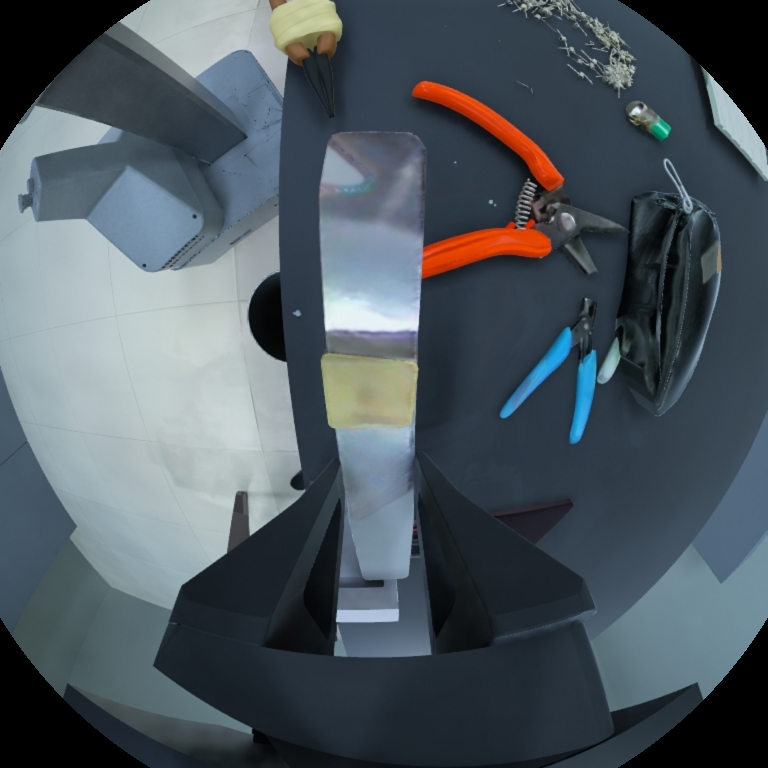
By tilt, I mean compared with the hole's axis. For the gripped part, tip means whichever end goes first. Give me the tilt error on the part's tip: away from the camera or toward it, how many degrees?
Away from the camera, 3°
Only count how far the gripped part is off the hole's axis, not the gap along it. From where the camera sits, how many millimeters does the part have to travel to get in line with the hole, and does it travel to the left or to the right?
14.8 mm, to the left
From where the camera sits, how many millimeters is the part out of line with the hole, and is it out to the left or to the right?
14.8 mm, to the right
